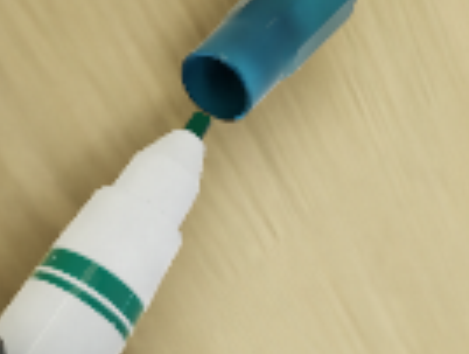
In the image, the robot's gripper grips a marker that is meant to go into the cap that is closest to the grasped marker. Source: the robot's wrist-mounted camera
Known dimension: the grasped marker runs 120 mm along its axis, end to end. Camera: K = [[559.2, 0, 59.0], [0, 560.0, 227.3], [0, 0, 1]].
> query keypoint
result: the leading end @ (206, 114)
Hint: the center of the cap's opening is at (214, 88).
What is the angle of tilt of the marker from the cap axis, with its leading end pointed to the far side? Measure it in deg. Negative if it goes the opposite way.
1
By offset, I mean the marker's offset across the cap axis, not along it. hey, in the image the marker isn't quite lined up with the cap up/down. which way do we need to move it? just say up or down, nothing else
up
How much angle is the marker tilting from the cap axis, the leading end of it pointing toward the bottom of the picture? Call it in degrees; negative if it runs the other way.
-10
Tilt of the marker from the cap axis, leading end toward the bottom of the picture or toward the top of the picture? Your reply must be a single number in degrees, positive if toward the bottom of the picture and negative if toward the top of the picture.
-10
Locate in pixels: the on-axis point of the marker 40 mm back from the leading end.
(84, 300)
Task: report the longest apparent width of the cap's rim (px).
75 px
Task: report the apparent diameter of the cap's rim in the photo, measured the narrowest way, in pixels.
49 px
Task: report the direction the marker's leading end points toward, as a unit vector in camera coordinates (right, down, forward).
[0.55, -0.77, 0.33]
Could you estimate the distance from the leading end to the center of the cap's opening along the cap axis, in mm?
4 mm
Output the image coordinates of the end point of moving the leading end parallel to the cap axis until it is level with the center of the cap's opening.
(219, 102)
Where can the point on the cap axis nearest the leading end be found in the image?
(201, 100)
